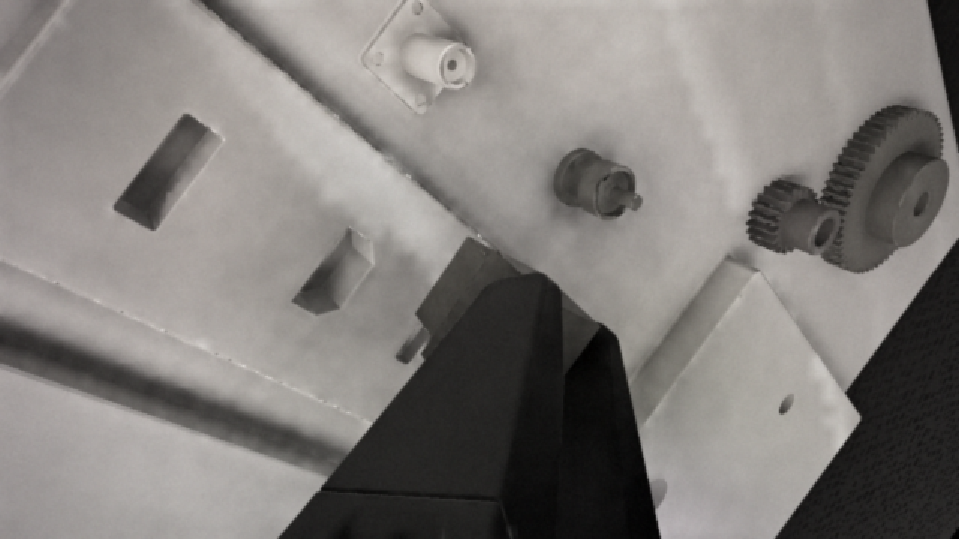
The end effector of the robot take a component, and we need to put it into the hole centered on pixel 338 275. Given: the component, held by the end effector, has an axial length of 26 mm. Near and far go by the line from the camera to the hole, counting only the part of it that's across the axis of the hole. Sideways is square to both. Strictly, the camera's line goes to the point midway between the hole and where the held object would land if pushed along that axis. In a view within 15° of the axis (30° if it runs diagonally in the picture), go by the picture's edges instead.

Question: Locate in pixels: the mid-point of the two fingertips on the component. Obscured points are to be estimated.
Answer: [544, 303]
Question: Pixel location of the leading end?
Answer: [457, 283]
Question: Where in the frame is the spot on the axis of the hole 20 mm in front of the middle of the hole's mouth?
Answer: [381, 319]
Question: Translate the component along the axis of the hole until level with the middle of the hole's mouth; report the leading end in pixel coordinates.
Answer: [387, 229]
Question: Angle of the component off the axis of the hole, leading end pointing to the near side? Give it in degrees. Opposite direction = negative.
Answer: -1.3
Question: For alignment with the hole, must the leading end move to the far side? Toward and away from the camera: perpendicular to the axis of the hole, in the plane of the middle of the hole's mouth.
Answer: No
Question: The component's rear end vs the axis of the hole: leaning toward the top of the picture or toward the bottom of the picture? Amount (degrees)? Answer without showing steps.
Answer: 7.6 degrees down
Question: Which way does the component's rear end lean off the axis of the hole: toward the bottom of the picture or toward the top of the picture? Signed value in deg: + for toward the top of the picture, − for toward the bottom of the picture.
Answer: -7.6
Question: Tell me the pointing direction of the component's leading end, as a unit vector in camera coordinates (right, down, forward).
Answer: [-0.43, -0.47, 0.77]
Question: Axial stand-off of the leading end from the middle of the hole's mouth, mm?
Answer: 27.9 mm
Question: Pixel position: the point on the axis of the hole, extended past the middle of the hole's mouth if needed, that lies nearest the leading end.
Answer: [401, 339]
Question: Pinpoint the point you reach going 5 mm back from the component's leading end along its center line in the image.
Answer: [470, 297]
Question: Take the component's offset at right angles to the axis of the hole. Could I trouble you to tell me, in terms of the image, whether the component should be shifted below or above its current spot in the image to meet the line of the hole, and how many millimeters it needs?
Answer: Below, 13.7 mm
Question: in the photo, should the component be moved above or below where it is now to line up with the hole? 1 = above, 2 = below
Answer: 2
